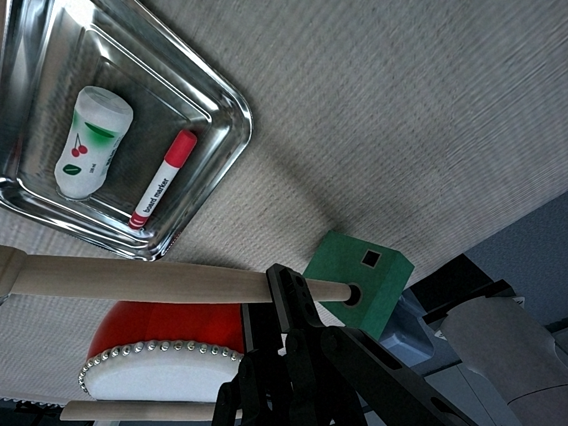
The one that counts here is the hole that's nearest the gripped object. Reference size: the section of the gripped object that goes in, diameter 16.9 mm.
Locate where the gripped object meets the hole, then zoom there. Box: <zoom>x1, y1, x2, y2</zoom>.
<zoom>280, 240, 380, 340</zoom>
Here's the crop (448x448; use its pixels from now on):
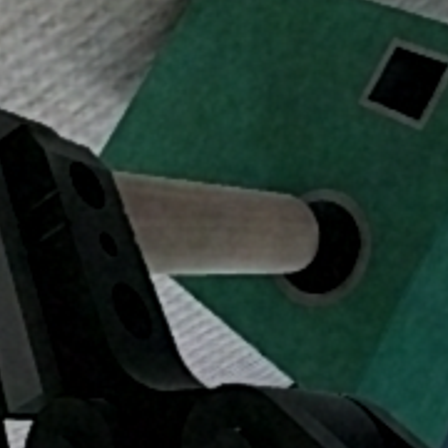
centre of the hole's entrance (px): (317, 245)
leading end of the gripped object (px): (286, 232)
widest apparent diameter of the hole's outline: 95 px
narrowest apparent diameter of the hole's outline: 80 px
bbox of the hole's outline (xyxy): [278, 200, 359, 293]
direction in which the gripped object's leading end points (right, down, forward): [0.61, 0.30, 0.73]
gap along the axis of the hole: 7.3 mm
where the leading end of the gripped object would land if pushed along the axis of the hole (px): (305, 244)
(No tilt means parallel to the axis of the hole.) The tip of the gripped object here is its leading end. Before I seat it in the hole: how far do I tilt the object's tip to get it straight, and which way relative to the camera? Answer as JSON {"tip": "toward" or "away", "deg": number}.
{"tip": "toward", "deg": 20}
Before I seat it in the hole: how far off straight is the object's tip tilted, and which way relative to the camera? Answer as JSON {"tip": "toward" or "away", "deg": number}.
{"tip": "away", "deg": 20}
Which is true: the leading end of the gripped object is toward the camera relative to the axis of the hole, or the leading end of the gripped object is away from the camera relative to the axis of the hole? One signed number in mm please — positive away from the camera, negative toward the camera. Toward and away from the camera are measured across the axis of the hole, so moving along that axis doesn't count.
3.2
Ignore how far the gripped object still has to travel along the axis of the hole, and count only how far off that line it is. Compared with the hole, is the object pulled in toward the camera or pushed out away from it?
Pushed out
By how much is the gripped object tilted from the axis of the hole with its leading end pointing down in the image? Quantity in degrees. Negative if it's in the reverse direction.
-11
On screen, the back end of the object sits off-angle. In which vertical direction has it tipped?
Down
